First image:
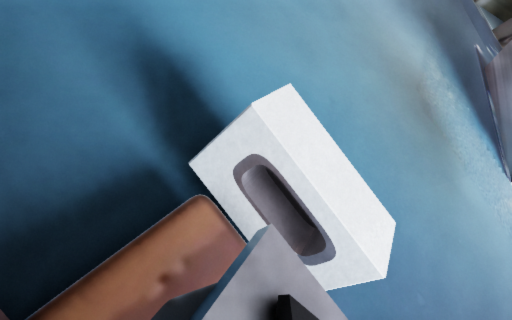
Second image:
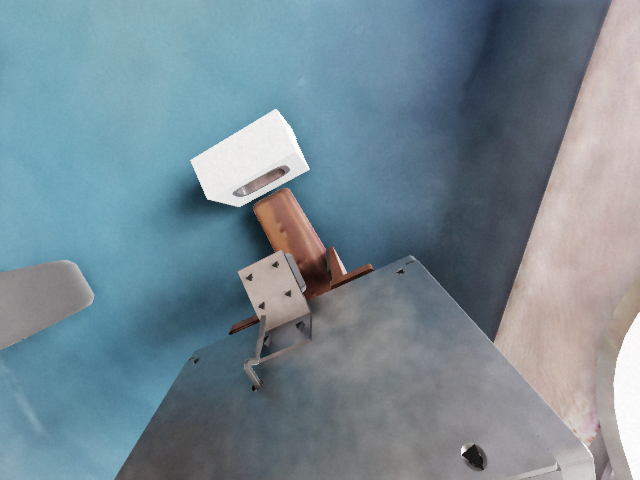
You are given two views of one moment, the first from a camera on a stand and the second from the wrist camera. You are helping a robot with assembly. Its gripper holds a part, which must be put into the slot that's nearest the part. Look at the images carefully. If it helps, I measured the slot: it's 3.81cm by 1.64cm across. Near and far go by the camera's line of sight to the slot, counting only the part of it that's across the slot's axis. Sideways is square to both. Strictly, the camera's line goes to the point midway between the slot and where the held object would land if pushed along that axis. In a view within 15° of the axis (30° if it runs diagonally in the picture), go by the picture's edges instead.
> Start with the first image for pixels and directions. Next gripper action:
Swing the part's rear end 12° toward the viewer, pivoting on its leading end. Roll it 2° anticlockwise, as seen from its rear end. Move the part 12.1 mm to the right and 22.5 mm toward the viewer. Then slide it straight in.

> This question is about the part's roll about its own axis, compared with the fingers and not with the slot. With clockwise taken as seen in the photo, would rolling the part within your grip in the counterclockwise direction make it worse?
No

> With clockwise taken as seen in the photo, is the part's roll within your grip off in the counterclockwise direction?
No

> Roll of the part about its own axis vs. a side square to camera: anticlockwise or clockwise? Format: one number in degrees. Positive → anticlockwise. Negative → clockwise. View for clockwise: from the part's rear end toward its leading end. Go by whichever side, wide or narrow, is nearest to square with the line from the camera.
-12

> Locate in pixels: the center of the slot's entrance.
(282, 212)

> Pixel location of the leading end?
(227, 225)

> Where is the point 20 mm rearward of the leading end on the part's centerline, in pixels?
(190, 263)

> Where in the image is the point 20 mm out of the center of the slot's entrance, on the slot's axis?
(254, 248)

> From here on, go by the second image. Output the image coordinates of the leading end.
(269, 195)

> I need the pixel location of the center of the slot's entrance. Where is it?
(261, 182)

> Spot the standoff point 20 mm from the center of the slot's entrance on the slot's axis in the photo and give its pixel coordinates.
(272, 206)

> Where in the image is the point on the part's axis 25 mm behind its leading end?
(283, 221)

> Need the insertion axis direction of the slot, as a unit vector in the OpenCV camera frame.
[-0.42, -0.91, 0.06]

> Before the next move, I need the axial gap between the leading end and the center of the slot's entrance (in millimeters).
3.2

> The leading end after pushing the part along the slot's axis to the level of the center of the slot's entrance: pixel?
(268, 192)

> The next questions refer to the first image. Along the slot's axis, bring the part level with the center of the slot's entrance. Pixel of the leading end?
(231, 221)
